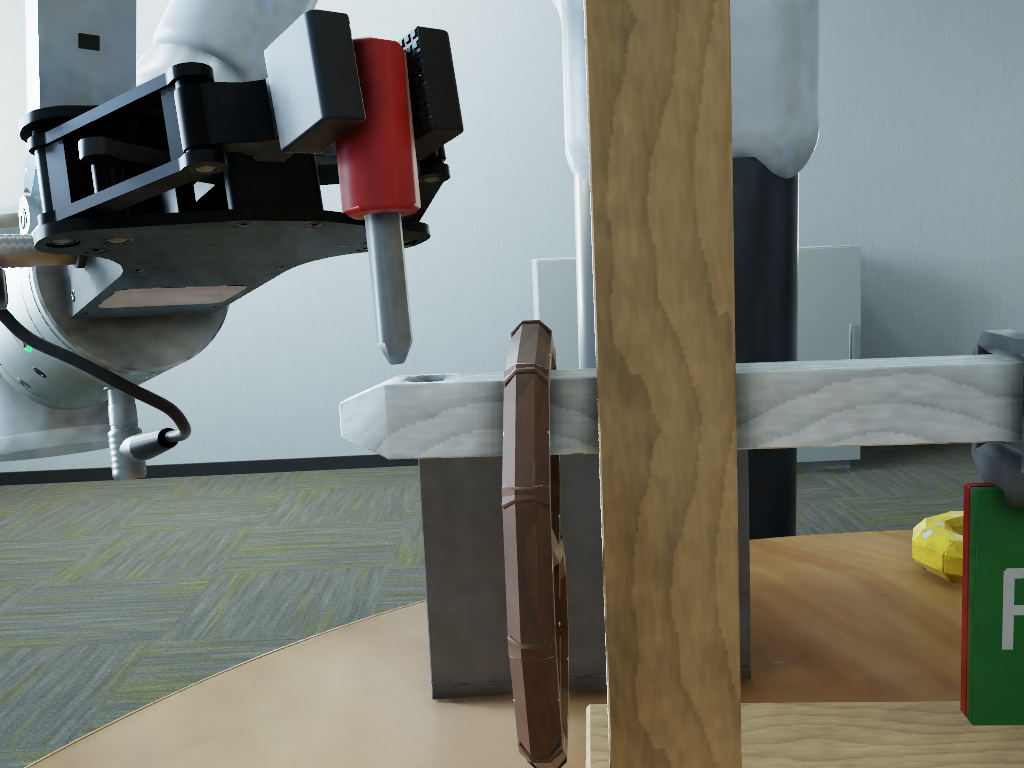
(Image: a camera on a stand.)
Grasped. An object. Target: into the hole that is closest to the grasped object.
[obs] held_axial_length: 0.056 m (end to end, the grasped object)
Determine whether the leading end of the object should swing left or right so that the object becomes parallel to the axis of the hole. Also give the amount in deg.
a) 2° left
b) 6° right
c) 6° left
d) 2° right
a
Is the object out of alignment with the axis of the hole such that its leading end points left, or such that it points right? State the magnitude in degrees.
2° right
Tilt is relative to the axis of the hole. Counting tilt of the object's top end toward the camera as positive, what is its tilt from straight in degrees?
-6°
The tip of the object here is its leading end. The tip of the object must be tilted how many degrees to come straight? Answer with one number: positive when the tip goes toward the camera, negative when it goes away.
-6°
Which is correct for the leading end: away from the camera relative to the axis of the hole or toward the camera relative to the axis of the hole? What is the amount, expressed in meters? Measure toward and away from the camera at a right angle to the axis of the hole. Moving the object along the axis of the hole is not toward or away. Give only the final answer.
0.003 m away
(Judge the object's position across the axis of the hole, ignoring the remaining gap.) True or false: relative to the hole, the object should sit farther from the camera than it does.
False
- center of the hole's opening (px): [430, 378]
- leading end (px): [397, 364]
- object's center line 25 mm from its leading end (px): [383, 223]
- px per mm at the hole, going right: 5.7
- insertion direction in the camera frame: [0.05, 0.99, 0.13]
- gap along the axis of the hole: 0.002 m
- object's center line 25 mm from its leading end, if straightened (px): [388, 222]
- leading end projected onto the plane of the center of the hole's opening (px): [398, 378]
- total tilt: 6°
